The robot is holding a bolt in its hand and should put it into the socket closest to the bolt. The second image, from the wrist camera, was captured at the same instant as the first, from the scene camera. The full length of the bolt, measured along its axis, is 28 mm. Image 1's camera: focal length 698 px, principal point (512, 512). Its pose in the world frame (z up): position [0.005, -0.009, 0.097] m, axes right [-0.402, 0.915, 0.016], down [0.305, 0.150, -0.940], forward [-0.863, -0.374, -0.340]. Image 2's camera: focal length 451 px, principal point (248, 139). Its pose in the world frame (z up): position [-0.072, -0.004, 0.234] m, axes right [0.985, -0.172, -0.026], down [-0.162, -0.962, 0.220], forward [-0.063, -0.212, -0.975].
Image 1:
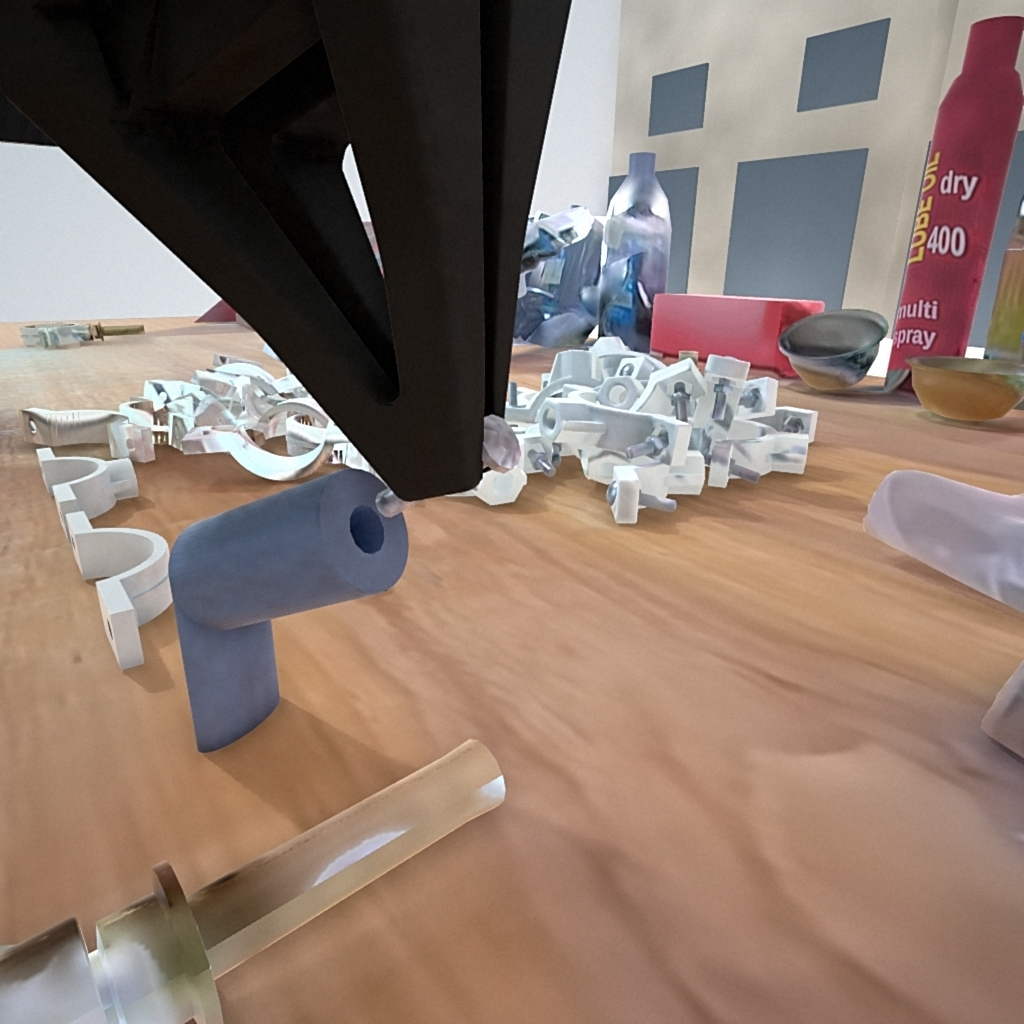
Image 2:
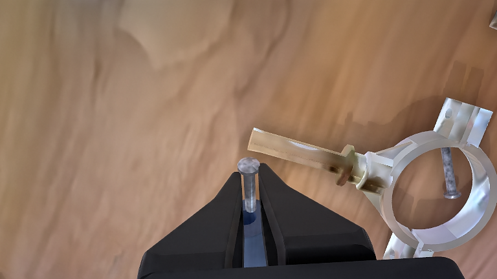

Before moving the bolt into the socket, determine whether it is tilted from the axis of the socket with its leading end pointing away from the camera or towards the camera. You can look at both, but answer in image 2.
Away

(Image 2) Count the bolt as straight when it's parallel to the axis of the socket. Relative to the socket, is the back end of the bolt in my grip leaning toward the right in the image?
Yes

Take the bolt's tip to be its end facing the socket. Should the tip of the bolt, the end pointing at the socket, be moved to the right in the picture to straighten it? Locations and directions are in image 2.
Yes

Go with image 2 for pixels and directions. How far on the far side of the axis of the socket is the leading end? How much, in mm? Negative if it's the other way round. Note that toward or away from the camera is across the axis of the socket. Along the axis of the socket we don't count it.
-4

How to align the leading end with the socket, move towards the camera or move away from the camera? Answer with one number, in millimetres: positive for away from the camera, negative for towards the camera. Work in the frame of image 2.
4

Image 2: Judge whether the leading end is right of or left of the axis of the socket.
Right

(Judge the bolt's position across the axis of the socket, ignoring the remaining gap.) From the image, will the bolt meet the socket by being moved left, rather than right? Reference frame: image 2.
Yes
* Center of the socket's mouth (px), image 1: (367, 529)
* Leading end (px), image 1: (386, 504)
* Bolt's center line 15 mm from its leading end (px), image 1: (447, 471)
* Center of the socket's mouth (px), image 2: (246, 217)
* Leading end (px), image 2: (250, 208)
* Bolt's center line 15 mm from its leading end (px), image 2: (249, 184)
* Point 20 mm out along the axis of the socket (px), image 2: (238, 183)
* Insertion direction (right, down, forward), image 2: [0.17, 0.80, 0.58]
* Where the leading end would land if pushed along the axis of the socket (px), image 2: (254, 222)
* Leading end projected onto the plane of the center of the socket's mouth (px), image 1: (349, 516)

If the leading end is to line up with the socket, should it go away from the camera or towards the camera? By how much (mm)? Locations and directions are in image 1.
4 mm away

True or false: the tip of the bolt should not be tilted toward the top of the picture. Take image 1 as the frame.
False

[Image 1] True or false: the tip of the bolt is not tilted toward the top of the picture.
True

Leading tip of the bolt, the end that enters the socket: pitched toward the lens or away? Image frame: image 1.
Away

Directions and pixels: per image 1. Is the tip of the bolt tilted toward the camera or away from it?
away
